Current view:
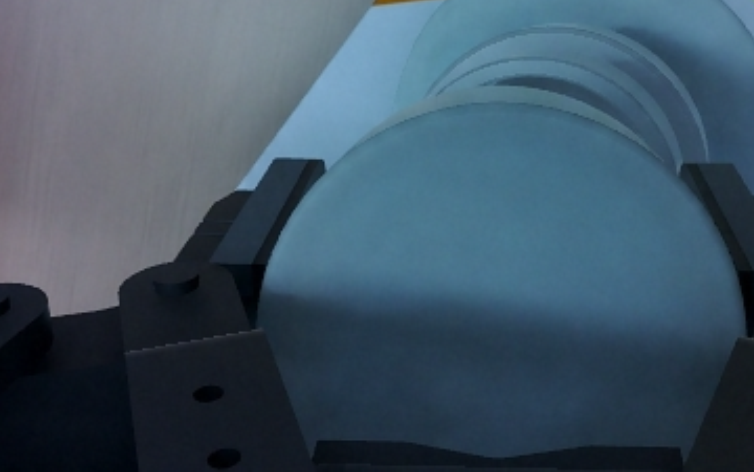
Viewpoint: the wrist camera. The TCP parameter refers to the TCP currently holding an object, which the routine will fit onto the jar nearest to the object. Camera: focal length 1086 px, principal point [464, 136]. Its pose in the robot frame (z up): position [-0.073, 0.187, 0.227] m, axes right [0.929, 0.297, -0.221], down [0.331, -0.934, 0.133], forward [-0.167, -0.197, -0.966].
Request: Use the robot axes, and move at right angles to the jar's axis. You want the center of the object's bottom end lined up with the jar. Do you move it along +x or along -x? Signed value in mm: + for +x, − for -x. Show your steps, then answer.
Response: Move right ≈ 0.0 mm, along [0.95, 0.30, 0.00]
Move toward the bottom of the picture ≈ -6.8 mm, along [0.30, -0.95, 0.00]
x: 0.0 × 0.95 + -6.8 × 0.3 = -2.0 mm
Final answer: -2.0
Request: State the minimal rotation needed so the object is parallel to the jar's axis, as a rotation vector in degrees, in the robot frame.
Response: [4, -10, 0]
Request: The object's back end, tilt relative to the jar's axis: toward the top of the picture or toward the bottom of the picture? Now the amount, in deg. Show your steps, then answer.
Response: Leading end at [500, 292]
20 mm back along its center line: [499, 340]
If it were straight, that would be at [466, 341]
The difference has a component of 2.2 px toward the top of the picture
At about 8.73 px/mm, that's 2.2 / 8.73 = 0.3 mm
Its back end leans asin(0.3 / 20) = 1° that way, so its leading end points toward the bottom of the picture
Final answer: 1° up
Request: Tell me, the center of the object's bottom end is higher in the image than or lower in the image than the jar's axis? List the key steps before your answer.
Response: Leading end at [500, 292], jar at [531, 203]
Gap along the axis ≈ 24.7 mm
Pushed straight on, it lands at [531, 247]
Its miss has a component of 44.1 px toward the bottom of the picture
Scale that way ≈ 6.53 px/mm
Offset = 44.1 / 6.53 = 6.8 mm
Final answer: lower
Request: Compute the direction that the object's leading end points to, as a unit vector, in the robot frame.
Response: [-0.17, -0.07, -0.98]
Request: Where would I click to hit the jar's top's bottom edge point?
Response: [530, 346]
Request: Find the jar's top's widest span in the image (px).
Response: 297
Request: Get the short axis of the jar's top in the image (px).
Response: 282
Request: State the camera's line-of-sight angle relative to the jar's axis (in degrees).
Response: 15
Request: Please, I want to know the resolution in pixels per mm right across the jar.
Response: 6.6
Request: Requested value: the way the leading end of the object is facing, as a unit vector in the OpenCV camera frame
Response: [0.04, -0.12, 0.99]
